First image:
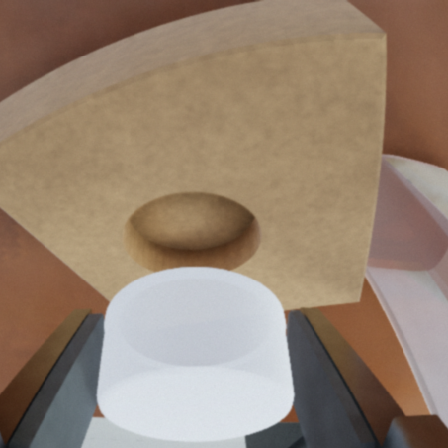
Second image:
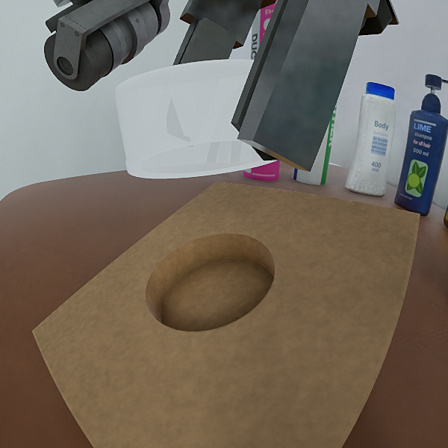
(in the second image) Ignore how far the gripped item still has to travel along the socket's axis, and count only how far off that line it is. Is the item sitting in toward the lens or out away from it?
out

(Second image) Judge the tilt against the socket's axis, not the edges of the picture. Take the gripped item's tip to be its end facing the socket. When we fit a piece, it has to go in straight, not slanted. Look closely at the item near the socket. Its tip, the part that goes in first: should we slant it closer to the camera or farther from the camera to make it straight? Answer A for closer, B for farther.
B

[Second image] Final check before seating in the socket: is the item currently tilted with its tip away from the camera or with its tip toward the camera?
It is tilted with its tip 4° toward the camera.

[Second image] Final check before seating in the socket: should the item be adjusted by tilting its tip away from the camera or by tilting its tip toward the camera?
It should be adjusted by tilting its tip 4° away from the camera.

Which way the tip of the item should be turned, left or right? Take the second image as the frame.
It should be turned to the right.

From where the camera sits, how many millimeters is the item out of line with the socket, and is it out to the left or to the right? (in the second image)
11 mm, to the right

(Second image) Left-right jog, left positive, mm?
11 mm
